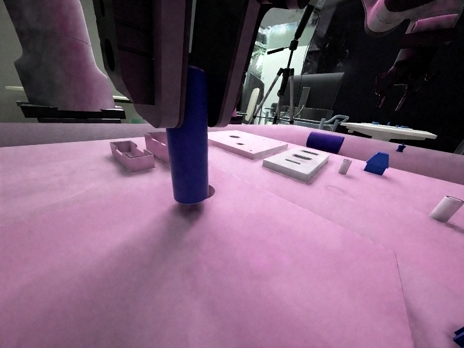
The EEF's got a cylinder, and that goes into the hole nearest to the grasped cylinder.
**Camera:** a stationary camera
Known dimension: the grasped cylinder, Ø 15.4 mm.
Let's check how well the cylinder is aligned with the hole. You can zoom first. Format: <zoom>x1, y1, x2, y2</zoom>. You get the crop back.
<zoom>70, 20, 300, 250</zoom>
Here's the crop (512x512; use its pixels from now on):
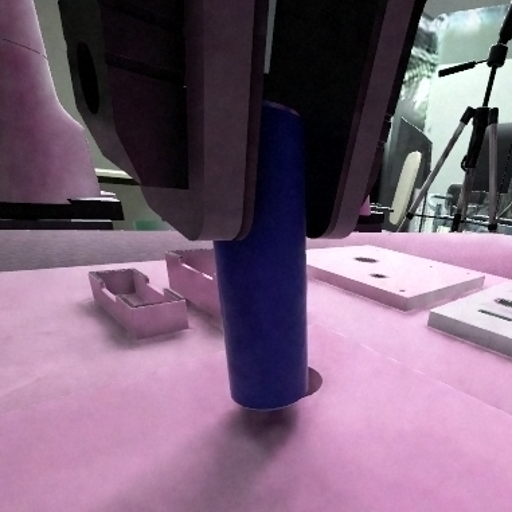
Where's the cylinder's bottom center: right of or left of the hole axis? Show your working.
Bottom at (270, 391), hole at (288, 379)
Gap along the axis ≈ 4.1 mm
Pushed straight in, it lands at (270, 407)
Its miss has a component of 17.9 px left
Scale that way ≈ 4.5 px/mm
Offset = 17.9 / 4.5 = 4.0 mm
Answer: left
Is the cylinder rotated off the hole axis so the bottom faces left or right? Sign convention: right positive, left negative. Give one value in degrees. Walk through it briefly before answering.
Bottom at (270, 391)
30 mm back along its center line: (261, 240)
If it were straight, that would be at (268, 242)
The difference has a component of 8.3 px left
At about 6.11 px/mm, that's 8.3 / 6.11 = 1.4 mm
Its rear end leans asin(1.4 / 30) = 3° that way, so its bottom points right
Answer: 3
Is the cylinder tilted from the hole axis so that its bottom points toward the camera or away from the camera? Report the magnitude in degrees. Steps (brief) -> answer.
Bottom at (270, 391)
30 mm back along its center line: (261, 240)
If it were straight, that would be at (268, 242)
The difference has a component of 2.1 px away from the camera
At about 1.01 px/mm, that's 2.1 / 1.01 = 2.1 mm
Its rear end leans asin(2.1 / 30) = 4° that way, so its bottom points toward the camera
Answer: toward, 4°
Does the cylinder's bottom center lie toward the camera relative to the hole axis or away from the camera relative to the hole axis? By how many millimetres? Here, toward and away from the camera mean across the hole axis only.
toward, 11.0 mm
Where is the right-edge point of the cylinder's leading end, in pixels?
(308, 389)
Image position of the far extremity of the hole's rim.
(288, 363)
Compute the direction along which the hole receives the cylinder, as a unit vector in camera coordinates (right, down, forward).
[-0.10, 0.90, 0.42]
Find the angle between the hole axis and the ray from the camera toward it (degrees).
58°
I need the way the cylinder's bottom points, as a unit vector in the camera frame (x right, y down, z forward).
[-0.05, 0.93, 0.37]
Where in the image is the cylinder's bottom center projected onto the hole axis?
(289, 365)
